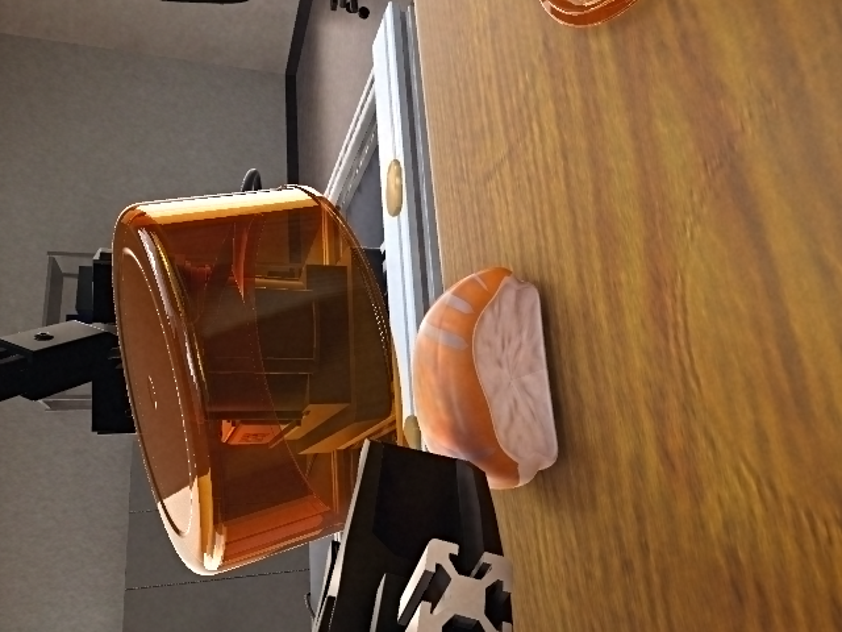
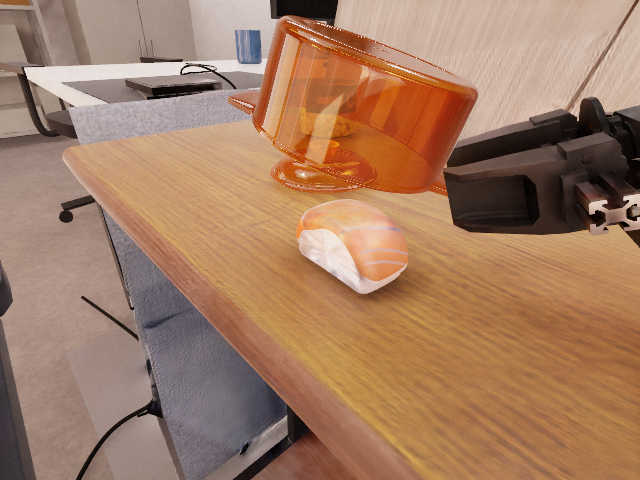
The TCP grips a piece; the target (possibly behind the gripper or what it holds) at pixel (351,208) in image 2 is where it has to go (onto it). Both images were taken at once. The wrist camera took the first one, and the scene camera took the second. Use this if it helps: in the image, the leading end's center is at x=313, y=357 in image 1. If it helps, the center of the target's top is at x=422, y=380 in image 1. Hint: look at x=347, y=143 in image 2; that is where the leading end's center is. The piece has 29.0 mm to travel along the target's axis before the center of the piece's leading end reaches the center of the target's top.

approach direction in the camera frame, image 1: [0.94, 0.02, 0.33]
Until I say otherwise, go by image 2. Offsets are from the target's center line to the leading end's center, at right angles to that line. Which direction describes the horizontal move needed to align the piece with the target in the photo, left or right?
Right
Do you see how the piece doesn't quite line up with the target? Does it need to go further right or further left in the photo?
It needs to go further right.
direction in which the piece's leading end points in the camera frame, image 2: [-0.30, 0.79, 0.54]
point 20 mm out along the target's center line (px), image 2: x=354, y=167
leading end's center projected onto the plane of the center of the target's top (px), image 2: x=344, y=203
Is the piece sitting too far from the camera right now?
Yes
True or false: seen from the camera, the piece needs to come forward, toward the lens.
True
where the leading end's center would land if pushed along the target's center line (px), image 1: x=422, y=357
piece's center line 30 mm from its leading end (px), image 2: x=373, y=72
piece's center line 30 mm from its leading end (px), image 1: x=190, y=384
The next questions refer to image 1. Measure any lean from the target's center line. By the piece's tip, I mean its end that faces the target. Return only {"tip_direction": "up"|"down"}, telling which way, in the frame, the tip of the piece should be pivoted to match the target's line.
{"tip_direction": "down"}
